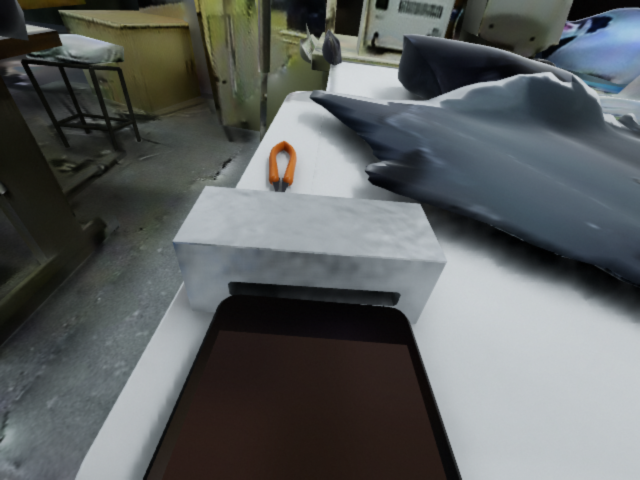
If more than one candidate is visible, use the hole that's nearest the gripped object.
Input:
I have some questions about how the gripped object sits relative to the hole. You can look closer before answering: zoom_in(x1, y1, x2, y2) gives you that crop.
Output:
zoom_in(110, 160, 430, 480)
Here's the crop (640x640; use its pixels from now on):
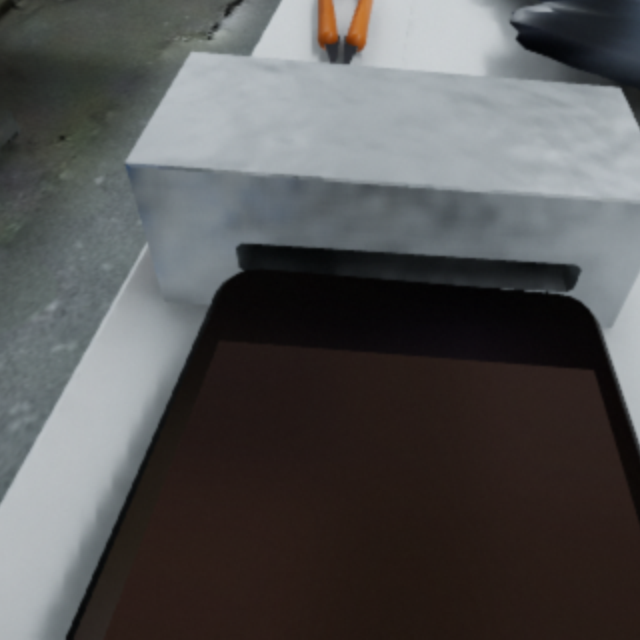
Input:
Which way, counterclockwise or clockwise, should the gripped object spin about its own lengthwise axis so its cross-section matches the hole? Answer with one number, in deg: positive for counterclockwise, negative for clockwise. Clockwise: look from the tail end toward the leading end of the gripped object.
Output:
0
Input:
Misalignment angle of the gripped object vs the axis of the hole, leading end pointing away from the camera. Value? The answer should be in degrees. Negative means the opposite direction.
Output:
9
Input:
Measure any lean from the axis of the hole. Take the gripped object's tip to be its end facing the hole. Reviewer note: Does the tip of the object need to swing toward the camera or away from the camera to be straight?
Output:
The tip needs to swing 9° toward the camera.
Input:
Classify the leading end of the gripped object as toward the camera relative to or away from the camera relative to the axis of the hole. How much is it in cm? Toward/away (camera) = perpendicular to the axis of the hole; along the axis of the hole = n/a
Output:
toward, 0.36 cm
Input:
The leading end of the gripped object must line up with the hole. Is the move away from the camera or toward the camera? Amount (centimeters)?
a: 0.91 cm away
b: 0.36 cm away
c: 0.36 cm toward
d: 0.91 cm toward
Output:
b
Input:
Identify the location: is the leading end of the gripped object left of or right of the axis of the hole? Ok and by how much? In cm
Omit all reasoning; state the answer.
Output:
left, 0.01 cm
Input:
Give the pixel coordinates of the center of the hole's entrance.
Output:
(410, 268)
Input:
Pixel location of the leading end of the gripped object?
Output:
(409, 291)
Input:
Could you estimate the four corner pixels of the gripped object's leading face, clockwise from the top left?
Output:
(243, 262), (576, 290), (567, 319), (245, 293)
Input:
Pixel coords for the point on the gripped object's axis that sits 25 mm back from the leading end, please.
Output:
(406, 384)
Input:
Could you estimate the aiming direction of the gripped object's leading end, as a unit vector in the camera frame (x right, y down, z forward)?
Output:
[0.01, -0.51, 0.86]
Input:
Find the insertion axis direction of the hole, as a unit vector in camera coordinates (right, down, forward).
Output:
[0.00, -0.64, 0.77]
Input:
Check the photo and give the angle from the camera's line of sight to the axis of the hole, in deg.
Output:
50 degrees
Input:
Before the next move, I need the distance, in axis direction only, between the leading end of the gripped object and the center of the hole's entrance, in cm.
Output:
0.98 cm
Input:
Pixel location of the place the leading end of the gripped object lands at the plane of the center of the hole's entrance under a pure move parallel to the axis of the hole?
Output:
(410, 258)
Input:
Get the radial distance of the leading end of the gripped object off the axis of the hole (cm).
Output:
0.36 cm
